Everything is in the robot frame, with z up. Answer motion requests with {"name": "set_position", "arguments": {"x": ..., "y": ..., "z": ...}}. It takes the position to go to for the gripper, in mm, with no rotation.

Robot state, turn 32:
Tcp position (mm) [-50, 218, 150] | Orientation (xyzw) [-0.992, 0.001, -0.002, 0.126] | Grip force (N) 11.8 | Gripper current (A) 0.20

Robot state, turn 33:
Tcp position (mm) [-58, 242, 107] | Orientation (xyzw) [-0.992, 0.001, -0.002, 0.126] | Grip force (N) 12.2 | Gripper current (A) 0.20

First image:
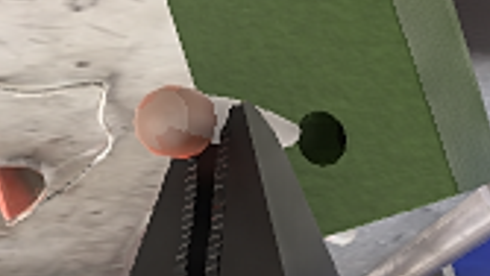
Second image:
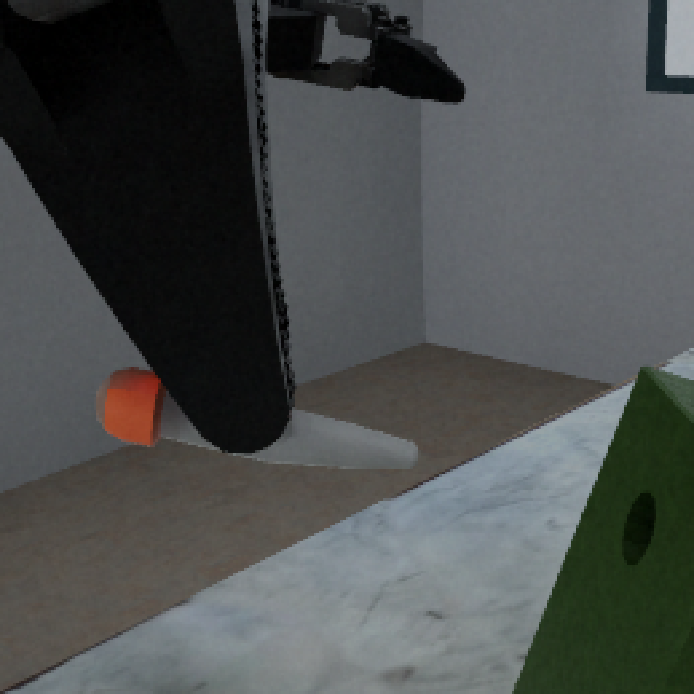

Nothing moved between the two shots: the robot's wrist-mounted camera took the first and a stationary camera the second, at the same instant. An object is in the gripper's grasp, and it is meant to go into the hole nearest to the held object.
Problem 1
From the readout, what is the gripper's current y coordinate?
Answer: 242 mm
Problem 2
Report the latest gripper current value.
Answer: 0.20 A
